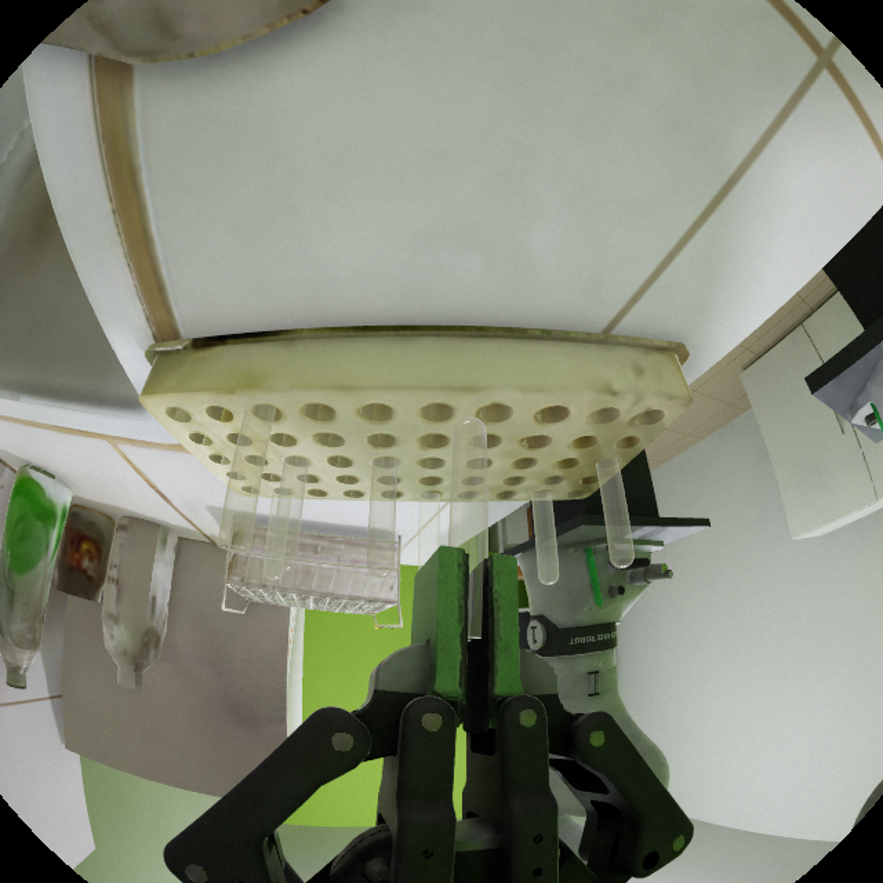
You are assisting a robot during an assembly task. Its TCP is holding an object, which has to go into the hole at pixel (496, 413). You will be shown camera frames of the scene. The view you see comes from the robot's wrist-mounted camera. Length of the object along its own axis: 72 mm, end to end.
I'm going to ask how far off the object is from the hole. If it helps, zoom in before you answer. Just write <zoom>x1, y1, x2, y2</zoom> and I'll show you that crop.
<zoom>370, 390, 560, 580</zoom>
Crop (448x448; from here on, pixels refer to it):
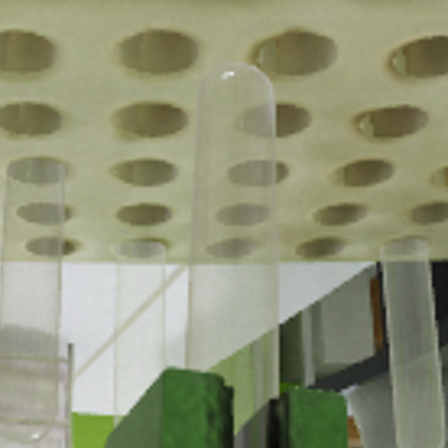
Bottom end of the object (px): x=236, y=70
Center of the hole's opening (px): x=299, y=54
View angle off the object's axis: 52°
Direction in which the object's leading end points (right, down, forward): [0.05, -0.82, 0.57]
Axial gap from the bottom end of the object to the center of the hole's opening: 3.3 mm
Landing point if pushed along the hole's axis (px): x=235, y=50
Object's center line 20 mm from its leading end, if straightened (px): x=242, y=197

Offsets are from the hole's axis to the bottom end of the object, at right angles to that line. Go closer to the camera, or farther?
Farther.

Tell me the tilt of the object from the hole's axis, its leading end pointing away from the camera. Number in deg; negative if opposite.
8

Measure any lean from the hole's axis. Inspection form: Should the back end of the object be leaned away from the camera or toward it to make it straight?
The back end should be leaned 8° away from the camera.

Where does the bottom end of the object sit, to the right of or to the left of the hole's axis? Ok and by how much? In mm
9.4 mm left
